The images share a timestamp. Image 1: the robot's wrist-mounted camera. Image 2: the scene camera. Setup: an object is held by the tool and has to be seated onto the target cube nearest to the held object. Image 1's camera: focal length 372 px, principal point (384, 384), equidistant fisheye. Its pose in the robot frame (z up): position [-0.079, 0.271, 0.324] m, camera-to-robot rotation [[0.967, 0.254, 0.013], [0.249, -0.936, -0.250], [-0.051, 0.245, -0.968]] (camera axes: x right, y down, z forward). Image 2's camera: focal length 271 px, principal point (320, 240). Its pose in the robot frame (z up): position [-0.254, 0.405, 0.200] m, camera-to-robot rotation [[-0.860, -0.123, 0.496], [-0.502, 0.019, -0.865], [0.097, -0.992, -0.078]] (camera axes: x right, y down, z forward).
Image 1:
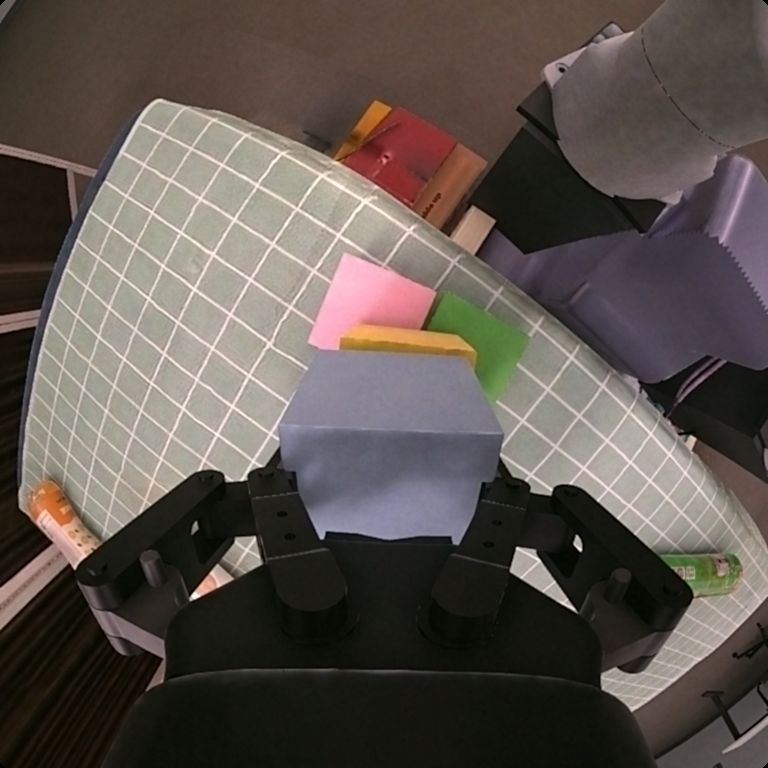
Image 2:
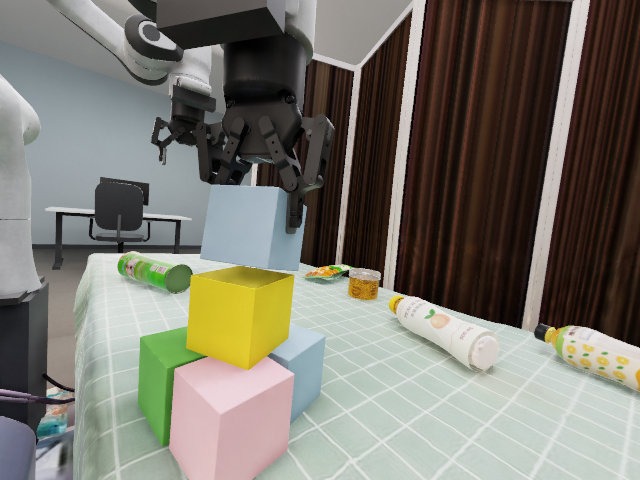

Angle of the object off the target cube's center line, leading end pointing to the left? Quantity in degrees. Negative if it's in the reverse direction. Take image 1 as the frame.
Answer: 2
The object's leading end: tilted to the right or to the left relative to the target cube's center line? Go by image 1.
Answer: left
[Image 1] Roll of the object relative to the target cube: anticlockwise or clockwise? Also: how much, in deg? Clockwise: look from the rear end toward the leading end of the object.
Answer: anticlockwise, 3 deg
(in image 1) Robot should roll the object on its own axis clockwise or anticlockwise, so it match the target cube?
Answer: clockwise
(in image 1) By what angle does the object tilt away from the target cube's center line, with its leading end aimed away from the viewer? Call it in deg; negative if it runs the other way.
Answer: -10
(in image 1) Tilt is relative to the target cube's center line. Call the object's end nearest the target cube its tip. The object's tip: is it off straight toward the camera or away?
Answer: Toward, by 10°.
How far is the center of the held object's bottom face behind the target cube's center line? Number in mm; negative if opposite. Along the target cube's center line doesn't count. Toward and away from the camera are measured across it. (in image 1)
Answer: 0.8
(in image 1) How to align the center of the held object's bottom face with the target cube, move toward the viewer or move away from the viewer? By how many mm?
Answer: toward, 0.8 mm
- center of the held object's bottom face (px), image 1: (390, 417)
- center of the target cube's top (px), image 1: (401, 410)
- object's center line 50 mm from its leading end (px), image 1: (388, 480)
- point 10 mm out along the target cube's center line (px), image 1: (401, 416)
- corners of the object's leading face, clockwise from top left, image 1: (318, 348), (468, 355), (450, 474), (324, 468)
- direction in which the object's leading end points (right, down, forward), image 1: [0.03, -0.41, 0.91]
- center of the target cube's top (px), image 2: (246, 274)
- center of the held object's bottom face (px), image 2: (252, 266)
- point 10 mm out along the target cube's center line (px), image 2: (247, 264)
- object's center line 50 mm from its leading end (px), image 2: (260, 215)
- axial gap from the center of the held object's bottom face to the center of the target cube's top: 9.0 mm
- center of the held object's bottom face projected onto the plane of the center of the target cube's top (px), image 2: (252, 275)
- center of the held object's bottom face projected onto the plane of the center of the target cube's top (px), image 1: (390, 411)
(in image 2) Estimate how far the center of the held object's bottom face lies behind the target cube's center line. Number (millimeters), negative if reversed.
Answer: -2.2
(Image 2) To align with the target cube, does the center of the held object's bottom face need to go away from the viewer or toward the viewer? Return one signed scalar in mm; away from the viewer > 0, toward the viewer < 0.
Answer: 2.2
